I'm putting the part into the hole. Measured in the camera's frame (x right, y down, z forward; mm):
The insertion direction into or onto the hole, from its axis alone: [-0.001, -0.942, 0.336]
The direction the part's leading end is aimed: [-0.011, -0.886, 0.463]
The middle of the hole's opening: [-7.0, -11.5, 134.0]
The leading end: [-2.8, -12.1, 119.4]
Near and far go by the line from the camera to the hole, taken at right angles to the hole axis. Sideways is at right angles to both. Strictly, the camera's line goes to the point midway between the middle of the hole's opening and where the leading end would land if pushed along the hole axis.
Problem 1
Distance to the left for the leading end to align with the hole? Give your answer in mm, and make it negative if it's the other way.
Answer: +3.5

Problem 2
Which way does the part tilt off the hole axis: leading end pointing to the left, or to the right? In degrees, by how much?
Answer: 0 deg

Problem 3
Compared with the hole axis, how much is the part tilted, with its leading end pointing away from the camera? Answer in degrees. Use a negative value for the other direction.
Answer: +8

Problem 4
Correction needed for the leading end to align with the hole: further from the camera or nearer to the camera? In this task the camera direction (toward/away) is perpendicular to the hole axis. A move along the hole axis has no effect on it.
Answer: further
